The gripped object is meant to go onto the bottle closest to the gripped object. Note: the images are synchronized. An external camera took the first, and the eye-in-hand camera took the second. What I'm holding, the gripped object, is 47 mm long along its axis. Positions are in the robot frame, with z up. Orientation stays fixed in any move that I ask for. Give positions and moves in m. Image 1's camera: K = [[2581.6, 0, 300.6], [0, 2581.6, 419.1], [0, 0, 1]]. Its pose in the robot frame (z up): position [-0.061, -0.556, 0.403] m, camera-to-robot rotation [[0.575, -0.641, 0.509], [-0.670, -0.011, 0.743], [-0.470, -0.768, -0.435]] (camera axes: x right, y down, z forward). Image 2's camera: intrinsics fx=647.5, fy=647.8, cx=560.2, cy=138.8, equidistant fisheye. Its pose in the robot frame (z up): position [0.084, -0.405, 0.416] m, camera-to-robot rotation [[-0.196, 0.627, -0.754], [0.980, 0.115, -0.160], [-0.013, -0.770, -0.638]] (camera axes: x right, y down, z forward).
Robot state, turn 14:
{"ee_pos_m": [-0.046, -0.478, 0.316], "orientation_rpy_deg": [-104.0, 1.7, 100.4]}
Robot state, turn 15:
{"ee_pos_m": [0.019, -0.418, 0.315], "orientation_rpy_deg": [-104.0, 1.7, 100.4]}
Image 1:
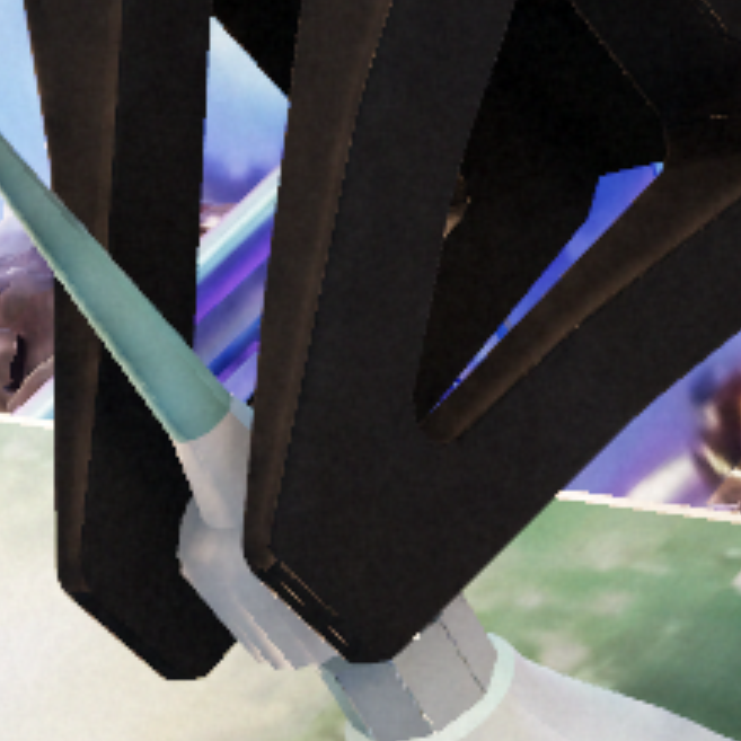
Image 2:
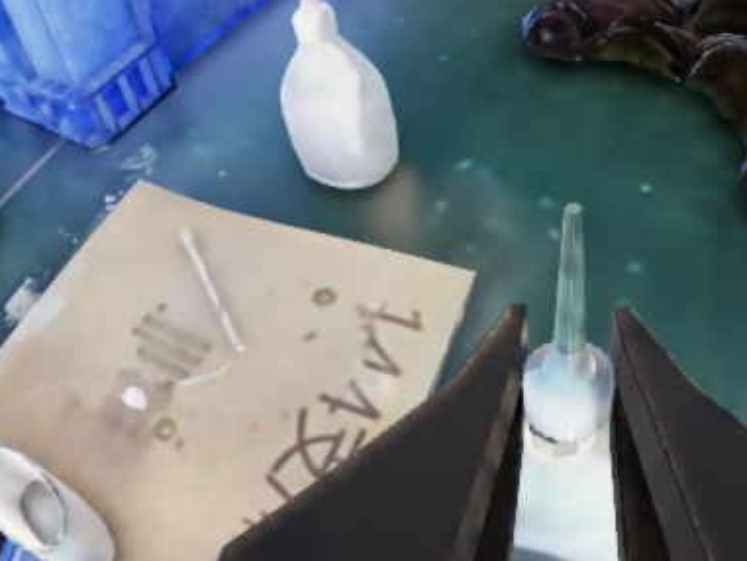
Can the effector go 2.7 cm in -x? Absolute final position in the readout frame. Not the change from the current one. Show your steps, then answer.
Now at [0.019, -0.418, 0.315]
Move by [-0.027, 0.000, 0.000]
x: 0.019 - 0.027 = -0.008
y: -0.418 + 0.000 = -0.418
z: 0.315 + 0.000 = 0.315
Answer: [-0.008, -0.418, 0.315]
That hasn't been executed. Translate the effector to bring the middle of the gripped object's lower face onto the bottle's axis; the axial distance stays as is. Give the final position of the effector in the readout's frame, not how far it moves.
[0.020, -0.420, 0.315]
